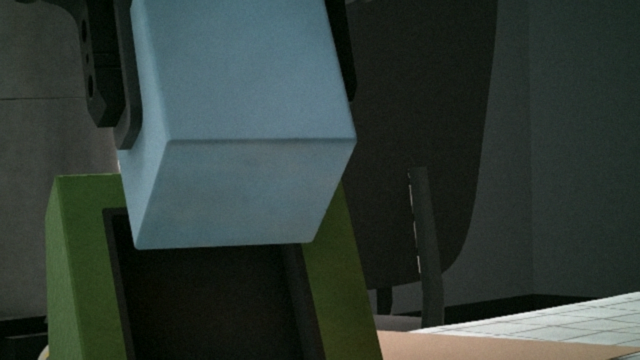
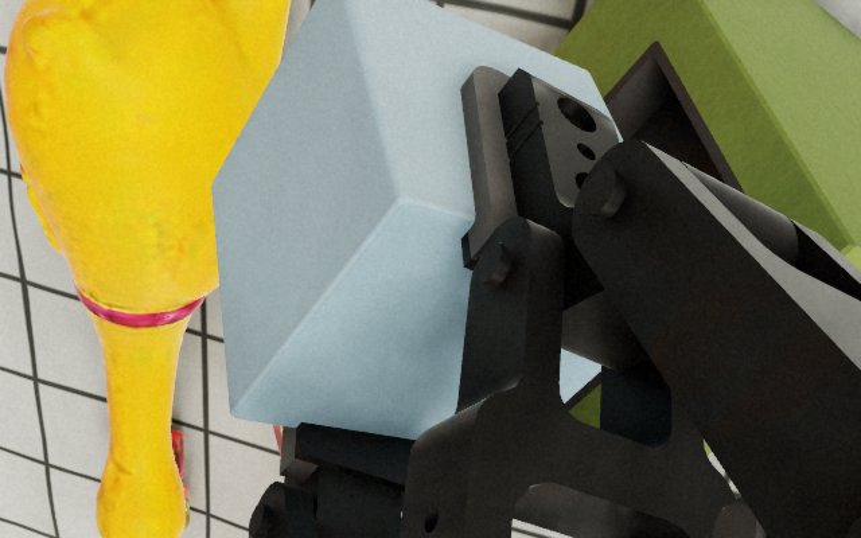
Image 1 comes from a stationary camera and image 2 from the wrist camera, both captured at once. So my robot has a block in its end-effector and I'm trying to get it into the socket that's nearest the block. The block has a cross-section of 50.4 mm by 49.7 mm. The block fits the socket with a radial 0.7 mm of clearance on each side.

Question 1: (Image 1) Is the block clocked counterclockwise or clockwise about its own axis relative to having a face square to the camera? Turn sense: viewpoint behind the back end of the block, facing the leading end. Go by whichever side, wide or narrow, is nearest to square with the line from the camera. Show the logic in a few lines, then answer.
Across its leading end, its midline runs from (118, 172) to (295, 166)
Square to the camera, that would run from (121, 138) to (294, 199)
So it's rolled about 26° counterclockwise
Answer: counterclockwise

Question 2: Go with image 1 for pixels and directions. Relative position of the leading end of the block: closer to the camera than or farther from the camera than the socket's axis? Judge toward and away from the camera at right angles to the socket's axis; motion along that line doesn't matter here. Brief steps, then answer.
Image 1: leading end at (208, 169), socket at (214, 290)
Image 2: leading end at (547, 264), socket at (612, 224)
Let g be the gap along the axis, d the offset away from image 1's camera, and s the offset to the right in image 1
s ≈ -13.3 mm
In image 1 it looks 30.0 mm out along the axis: 0.52 g + 0.85 d + 0.02 s = 30.0
In image 2 it looks 8.1 mm out along the axis: 0.76 g - 0.3 d + 0.57 s = 8.1
Solving: g = 27.9 mm, d = 18.5 mm
Answer: farther

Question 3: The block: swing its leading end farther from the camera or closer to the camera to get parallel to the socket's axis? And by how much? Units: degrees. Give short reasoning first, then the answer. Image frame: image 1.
Leading end at (208, 169)
50 mm back along its center line: (247, 60)
If it were straight, that would be at (246, 63)
The difference has a component of 3.1 px farther from the camera
At about 3.15 px/mm, that's 3.1 / 3.15 = 1.0 mm
Its back end leans asin(1.0 / 50) = 1° that way, so its leading end points closer to the camera
Answer: 1 degree farther
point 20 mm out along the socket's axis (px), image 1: (228, 254)
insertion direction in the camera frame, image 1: [-0.24, 0.53, 0.81]
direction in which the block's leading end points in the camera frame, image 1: [-0.24, 0.54, 0.80]
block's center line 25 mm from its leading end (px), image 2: (427, 230)
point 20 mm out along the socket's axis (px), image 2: (536, 197)
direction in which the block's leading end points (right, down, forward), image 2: [0.82, 0.21, 0.53]
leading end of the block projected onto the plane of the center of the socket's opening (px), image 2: (661, 299)
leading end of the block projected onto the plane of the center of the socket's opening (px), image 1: (189, 221)

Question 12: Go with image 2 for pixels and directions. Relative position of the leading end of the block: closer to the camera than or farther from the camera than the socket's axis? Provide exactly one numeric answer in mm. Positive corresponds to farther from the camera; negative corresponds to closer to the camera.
-20.0
